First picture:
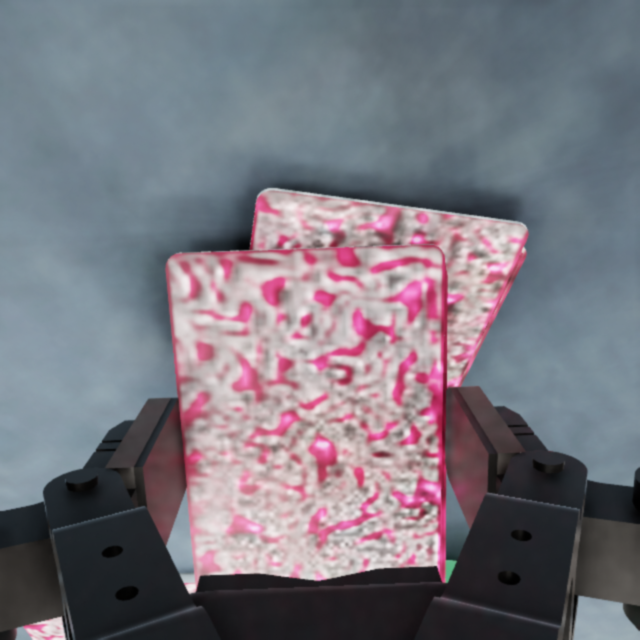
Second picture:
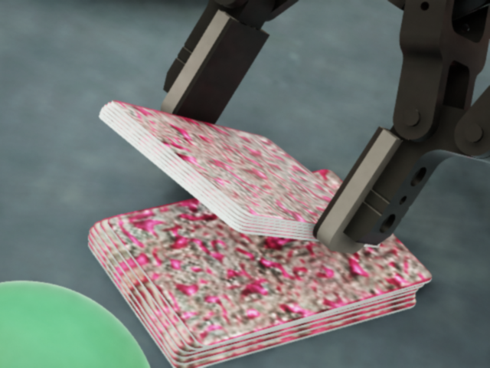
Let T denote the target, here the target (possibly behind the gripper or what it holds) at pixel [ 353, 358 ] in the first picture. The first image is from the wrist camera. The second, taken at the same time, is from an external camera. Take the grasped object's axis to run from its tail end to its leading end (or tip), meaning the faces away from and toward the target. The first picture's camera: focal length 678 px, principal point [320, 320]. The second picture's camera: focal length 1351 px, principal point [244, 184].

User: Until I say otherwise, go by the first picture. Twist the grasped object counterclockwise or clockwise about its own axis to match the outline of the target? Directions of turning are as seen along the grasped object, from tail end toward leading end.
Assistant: clockwise

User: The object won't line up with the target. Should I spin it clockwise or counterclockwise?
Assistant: Spin it 12.5° clockwise.
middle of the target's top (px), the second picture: [269, 249]
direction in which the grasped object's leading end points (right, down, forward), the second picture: [-0.51, 0.83, 0.22]

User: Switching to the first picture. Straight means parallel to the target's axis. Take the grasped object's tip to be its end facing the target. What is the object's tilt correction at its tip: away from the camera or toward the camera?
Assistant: The tip needs 27.1° toward the camera.

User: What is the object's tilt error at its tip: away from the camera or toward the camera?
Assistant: The tip is off by 27.1° away from the camera.
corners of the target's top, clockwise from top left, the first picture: [257, 185], [537, 226], [417, 472], [218, 455]
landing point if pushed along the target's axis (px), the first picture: [316, 380]
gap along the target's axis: 22 mm
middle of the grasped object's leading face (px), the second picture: [246, 184]

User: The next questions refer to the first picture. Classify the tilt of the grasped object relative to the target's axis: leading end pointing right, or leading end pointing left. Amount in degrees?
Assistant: left, 0.9°

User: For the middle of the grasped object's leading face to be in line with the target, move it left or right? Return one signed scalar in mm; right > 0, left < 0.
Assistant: 10

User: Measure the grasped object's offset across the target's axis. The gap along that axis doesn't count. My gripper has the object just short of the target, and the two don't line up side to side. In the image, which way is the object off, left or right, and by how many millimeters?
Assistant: Left, 10 mm
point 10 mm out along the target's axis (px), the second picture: [276, 224]
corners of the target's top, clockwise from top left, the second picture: [94, 217], [331, 167], [438, 280], [193, 350]
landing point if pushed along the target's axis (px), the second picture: [230, 240]
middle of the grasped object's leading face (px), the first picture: [319, 449]

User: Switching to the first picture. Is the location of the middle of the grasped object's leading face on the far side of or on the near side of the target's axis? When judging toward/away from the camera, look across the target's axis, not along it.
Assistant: far side

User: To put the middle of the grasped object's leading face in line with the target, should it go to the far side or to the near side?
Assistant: near side
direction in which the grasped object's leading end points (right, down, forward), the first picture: [-0.02, -0.27, 0.96]

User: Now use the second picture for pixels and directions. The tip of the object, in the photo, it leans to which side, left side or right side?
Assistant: left

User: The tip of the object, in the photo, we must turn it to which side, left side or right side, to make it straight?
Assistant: right
